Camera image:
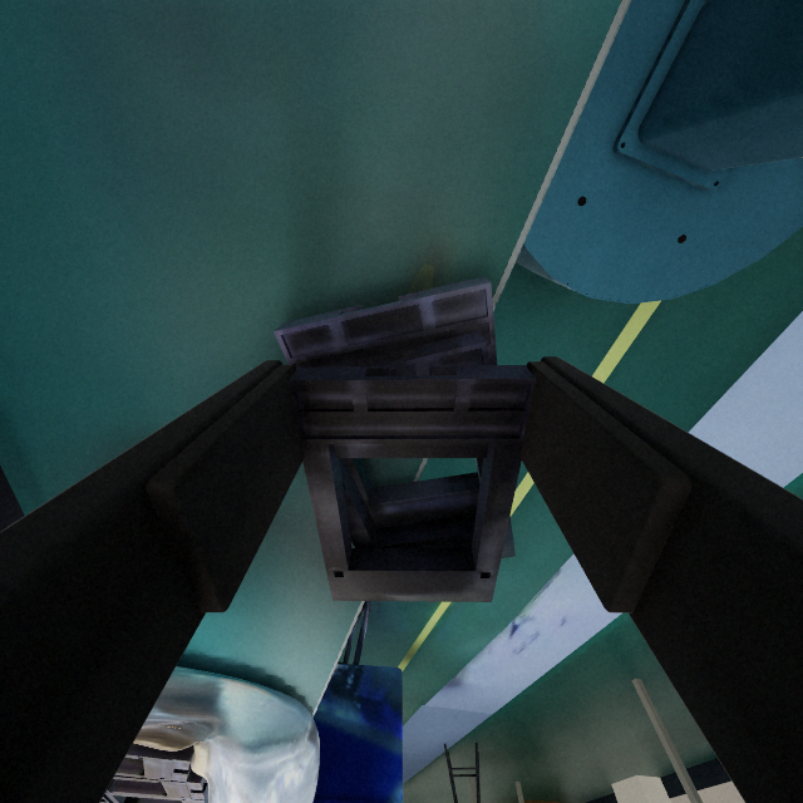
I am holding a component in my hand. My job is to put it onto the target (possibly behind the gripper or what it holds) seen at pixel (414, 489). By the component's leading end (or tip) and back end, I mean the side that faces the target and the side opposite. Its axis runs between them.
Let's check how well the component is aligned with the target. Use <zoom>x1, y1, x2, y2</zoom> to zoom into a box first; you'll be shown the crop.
<zoom>200, 260, 610, 670</zoom>
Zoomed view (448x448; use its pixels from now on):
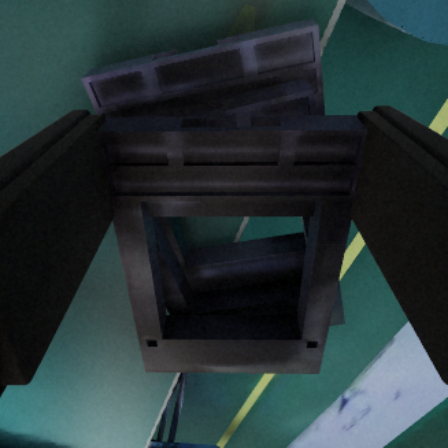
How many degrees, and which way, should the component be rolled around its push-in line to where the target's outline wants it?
13.7° counterclockwise.
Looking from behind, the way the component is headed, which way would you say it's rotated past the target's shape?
Clockwise.
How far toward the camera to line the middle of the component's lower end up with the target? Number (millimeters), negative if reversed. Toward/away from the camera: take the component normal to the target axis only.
0.3
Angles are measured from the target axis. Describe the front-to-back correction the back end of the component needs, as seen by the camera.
Leaning away from the camera
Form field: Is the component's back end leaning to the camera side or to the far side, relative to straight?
The back end leans 2.1° to the camera side.
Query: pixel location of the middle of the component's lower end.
(231, 256)
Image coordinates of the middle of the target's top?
(234, 250)
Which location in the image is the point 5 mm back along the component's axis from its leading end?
(231, 271)
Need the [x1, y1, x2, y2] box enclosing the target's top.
[75, 87, 346, 347]
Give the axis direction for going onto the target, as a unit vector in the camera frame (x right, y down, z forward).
[0.01, -0.51, 0.86]
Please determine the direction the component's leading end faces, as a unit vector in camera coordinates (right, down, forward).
[0.02, -0.48, 0.88]
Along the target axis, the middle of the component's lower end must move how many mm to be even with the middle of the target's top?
1.9 mm
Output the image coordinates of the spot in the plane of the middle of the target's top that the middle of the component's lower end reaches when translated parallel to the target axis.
(231, 251)
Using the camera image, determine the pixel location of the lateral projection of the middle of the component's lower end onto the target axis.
(234, 255)
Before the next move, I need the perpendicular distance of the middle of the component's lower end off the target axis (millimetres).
1.0 mm
